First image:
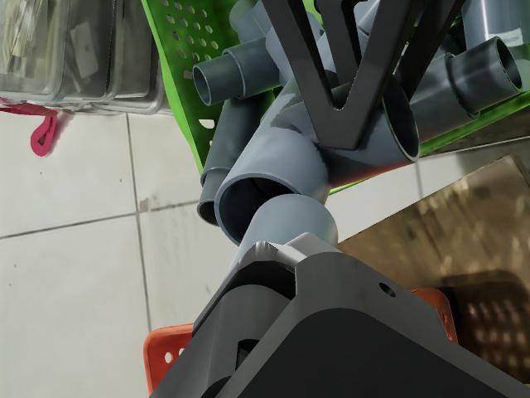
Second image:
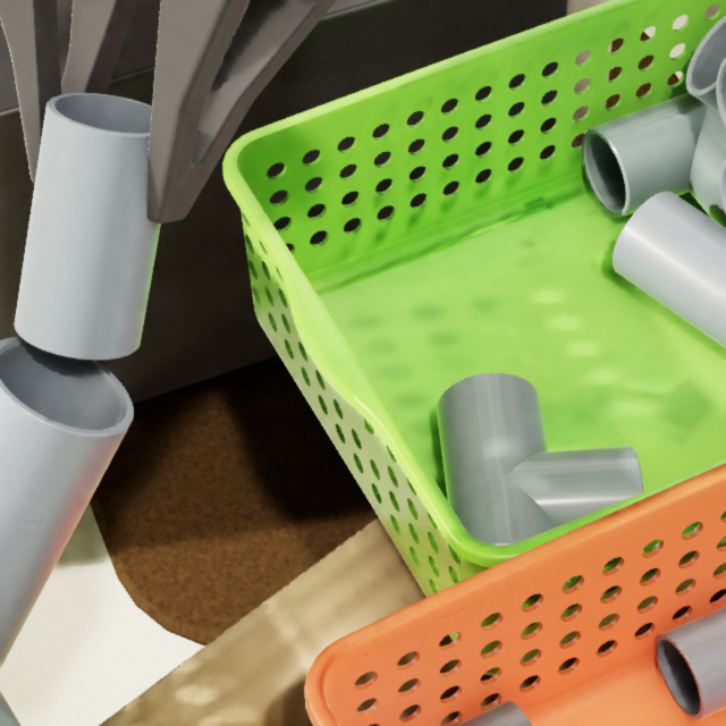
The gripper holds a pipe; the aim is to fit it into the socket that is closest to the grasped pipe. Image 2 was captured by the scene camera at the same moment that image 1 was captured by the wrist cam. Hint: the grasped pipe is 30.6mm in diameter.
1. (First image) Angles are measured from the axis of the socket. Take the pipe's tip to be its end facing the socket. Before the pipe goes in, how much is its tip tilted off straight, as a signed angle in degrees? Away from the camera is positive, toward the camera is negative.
+17°

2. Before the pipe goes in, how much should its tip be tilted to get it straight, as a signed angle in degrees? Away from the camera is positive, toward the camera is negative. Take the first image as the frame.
-17°

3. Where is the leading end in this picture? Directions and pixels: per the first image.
x=293, y=235

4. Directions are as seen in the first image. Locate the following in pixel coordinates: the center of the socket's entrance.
x=263, y=217

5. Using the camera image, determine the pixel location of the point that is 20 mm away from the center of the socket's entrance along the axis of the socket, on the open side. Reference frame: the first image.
x=246, y=251

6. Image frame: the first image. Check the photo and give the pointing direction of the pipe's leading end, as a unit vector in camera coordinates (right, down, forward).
[0.15, -0.33, 0.93]

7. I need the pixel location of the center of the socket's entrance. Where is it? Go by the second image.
x=61, y=384

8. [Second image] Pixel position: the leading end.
x=77, y=334

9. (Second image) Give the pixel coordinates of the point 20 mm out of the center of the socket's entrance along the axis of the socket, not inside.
x=95, y=318

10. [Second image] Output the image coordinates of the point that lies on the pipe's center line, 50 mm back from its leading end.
x=108, y=139

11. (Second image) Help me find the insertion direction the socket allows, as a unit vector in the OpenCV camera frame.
[-0.46, 0.78, 0.43]

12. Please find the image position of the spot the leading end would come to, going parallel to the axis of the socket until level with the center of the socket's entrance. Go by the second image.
x=65, y=357

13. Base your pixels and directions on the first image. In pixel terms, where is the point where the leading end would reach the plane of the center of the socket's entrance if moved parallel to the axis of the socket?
x=298, y=223

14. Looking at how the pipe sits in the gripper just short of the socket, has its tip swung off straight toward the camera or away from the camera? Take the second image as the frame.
Its tip has swung 5° toward the camera.
